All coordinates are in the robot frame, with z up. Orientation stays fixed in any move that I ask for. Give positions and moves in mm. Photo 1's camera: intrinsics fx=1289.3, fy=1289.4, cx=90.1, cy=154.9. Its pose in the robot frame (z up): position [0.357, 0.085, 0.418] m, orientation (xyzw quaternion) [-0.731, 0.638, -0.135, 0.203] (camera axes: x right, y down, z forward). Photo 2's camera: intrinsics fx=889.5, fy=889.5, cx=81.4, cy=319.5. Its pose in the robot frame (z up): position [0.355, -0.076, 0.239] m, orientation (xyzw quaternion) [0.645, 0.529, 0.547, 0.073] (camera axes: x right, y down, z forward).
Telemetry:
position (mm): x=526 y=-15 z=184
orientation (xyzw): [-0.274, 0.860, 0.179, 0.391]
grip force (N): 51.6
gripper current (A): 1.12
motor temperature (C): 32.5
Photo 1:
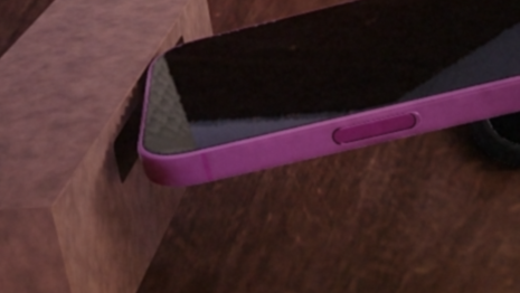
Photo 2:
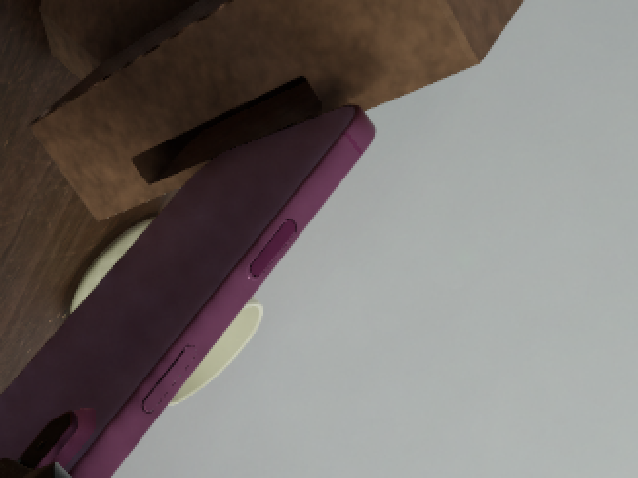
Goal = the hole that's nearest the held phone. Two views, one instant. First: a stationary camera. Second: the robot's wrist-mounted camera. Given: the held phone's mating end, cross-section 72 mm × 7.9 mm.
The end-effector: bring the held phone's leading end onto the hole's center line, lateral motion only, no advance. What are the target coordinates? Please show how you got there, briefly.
Now at x=526 y=-15 z=184
Move by x=18 y=-5 z=-21
x: 526 + 18 = 544
y: -15 - 5 = -20
z: 184 - 21 = 163
=> x=544 y=-20 z=163
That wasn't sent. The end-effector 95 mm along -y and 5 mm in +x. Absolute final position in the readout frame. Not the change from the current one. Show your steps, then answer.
Now at x=526 y=-15 z=184
Move by x=5 y=-95 z=0
x: 526 + 5 = 531
y: -15 - 95 = -110
z: 184 + 0 = 184
=> x=531 y=-110 z=184
